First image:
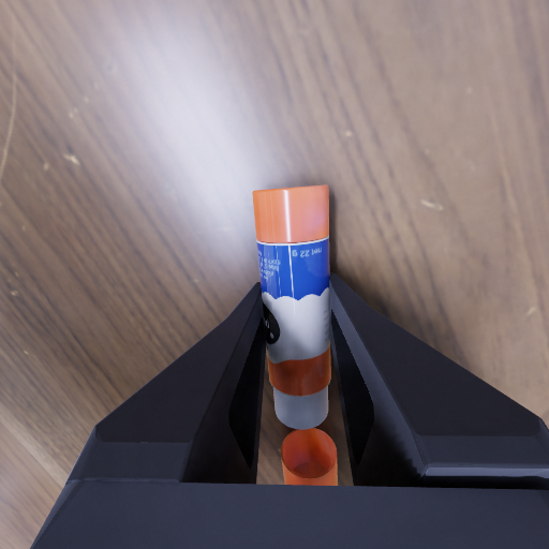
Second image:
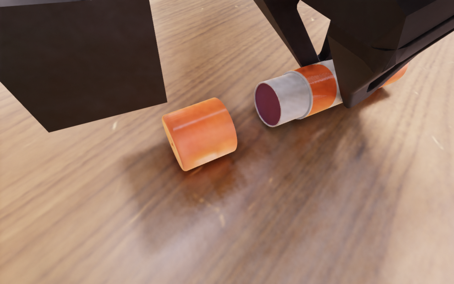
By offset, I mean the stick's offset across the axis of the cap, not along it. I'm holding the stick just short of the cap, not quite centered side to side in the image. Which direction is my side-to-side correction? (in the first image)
Rightward.
